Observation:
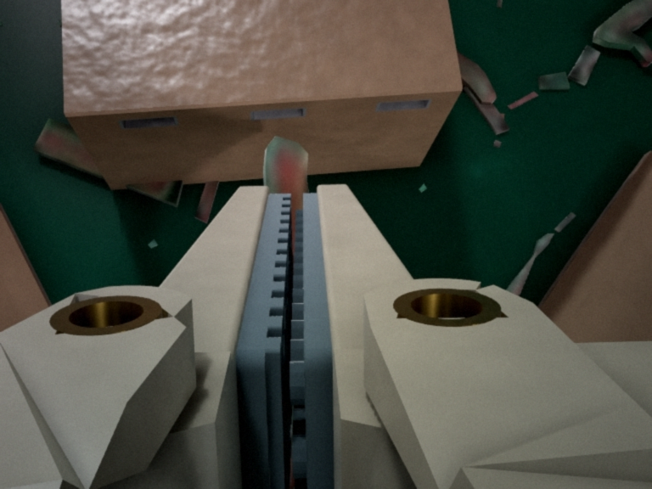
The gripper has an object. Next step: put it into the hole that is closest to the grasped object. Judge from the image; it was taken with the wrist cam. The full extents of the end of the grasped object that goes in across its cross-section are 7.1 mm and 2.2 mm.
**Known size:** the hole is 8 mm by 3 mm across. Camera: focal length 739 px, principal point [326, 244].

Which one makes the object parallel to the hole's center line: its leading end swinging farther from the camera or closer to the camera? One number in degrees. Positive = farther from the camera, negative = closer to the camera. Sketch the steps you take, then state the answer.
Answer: Leading end at [282, 138]
10 mm back along its center line: [287, 200]
If it were straight, that would be at [288, 199]
The difference has a component of 0.2 px farther from the camera
At about 2.04 px/mm, that's 0.2 / 2.04 = 0.1 mm
Its rear end leans asin(0.1 / 10) = 1° that way, so its leading end points closer to the camera
Answer: 1

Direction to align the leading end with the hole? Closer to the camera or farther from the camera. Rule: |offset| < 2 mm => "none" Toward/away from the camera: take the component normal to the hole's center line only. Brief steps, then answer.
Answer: Leading end at [282, 138], hole at [278, 114]
Gap along the axis ≈ 5.3 mm
Pushed straight in, it lands at [279, 106]
Its miss has a component of 7.3 px closer to the camera
Scale that way ≈ 2.7 px/mm
Offset = 7.3 / 2.7 = 2.7 mm
Answer: farther

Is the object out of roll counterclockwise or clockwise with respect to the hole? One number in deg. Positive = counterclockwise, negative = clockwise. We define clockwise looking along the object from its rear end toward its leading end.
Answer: -9

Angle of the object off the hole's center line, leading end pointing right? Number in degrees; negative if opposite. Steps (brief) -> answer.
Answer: Leading end at [282, 138]
10 mm back along its center line: [287, 200]
If it were straight, that would be at [288, 199]
The difference has a component of 1.4 px left
At about 6.64 px/mm, that's 1.4 / 6.64 = 0.2 mm
Its rear end leans asin(0.2 / 10) = 1° that way, so its leading end points right
Answer: 1

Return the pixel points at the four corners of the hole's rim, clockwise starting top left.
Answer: [253, 111], [303, 108], [302, 116], [253, 119]

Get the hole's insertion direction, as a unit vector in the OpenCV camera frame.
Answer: [-0.11, -0.96, 0.24]

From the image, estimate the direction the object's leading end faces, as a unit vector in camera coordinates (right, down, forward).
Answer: [-0.09, -0.97, 0.23]
